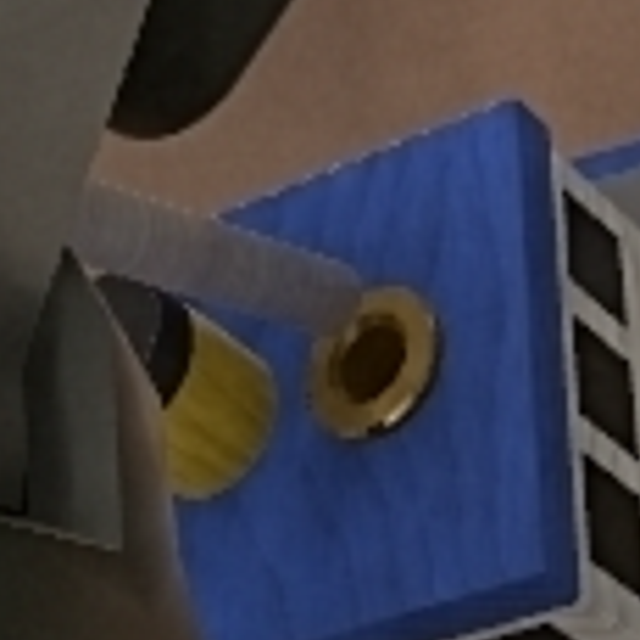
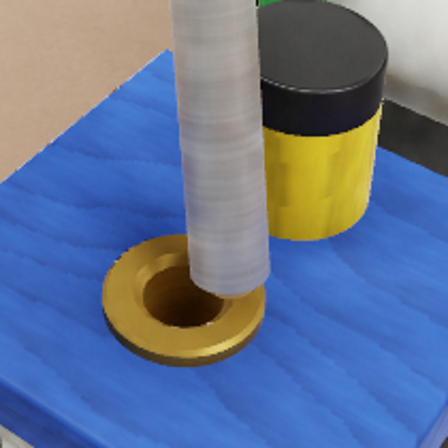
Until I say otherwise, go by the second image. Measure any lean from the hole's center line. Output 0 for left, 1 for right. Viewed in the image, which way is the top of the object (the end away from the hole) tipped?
0
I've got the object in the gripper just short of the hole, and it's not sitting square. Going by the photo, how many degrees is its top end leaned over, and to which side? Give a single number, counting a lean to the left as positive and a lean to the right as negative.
6°
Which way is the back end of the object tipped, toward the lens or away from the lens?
Away from the lens
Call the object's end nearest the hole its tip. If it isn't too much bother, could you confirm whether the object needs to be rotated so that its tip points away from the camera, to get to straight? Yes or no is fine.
Yes
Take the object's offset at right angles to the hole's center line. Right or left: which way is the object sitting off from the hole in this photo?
right
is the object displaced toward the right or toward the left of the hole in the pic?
toward the right
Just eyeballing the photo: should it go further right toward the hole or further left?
It should go further left.
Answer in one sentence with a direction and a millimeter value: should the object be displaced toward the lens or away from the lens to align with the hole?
It should be displaced 2.2 mm away from the lens.
